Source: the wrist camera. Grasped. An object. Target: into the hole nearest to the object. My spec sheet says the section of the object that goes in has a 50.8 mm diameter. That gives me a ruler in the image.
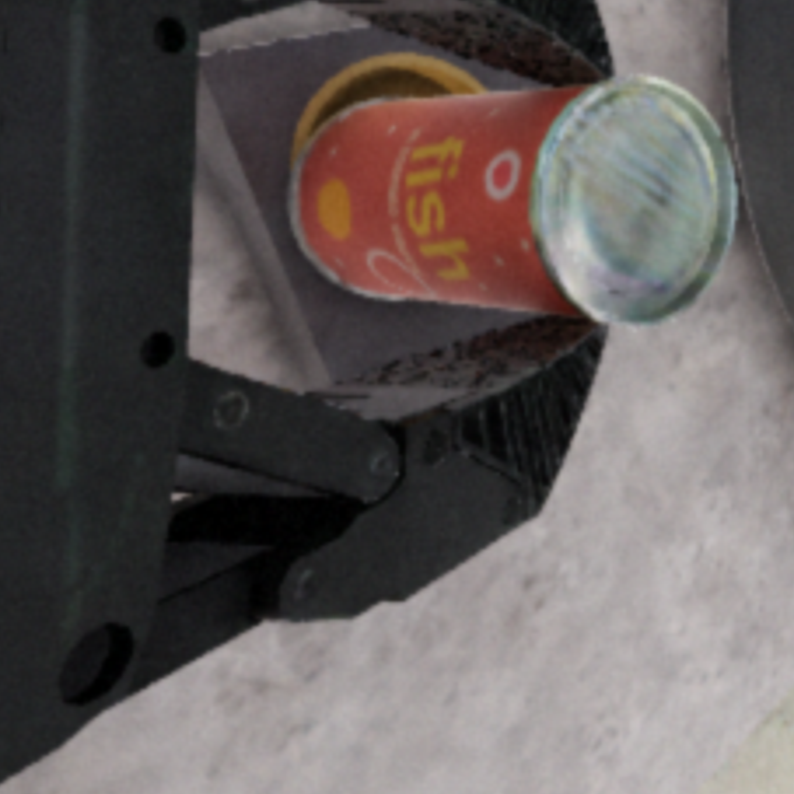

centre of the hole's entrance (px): (417, 165)
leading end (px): (402, 197)
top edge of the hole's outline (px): (418, 64)
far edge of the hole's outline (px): (509, 167)
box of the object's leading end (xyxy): [286, 96, 495, 298]
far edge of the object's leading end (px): (495, 197)
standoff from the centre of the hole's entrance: 0.3 mm
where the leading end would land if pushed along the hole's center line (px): (401, 197)

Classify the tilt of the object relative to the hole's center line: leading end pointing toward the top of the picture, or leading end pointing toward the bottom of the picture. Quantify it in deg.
0.4° down

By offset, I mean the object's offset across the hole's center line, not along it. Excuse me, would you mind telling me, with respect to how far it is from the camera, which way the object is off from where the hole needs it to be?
Too near the camera

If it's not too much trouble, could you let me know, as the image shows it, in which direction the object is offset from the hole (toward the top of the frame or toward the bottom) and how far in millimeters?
Toward the bottom of the frame, 8.4 mm

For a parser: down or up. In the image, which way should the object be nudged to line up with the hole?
up
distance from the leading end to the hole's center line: 9.2 mm
